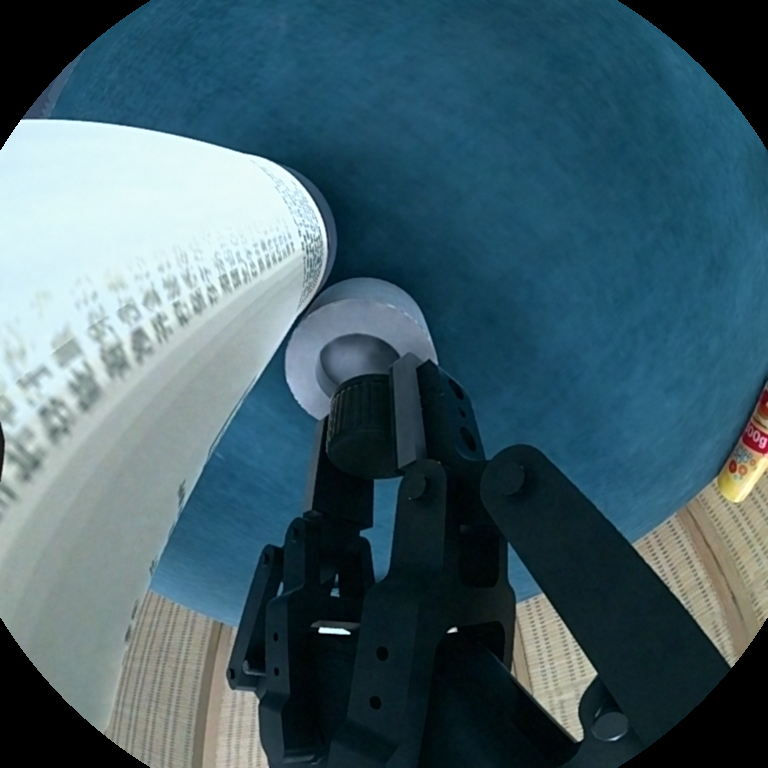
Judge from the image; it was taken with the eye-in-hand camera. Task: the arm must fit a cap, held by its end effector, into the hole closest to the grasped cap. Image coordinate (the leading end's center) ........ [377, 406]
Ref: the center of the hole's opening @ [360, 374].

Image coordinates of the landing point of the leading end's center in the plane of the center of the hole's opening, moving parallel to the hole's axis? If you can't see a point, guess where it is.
[377, 385]
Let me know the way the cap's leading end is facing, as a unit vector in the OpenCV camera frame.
[-0.02, -0.70, 0.71]
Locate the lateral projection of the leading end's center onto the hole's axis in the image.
[357, 394]
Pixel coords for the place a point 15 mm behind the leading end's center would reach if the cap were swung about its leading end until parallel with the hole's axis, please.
[377, 437]
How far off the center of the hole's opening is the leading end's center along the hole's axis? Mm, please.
12.6 mm
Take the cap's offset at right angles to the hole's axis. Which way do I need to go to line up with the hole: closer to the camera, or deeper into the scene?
Closer to the camera.
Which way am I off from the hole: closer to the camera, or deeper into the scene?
Deeper into the scene.
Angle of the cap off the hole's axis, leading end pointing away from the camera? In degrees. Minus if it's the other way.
-12.2
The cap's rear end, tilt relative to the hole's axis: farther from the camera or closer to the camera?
farther
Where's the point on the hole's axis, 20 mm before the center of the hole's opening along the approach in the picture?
[356, 408]
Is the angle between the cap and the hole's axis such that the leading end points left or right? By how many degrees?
left, 1.7°
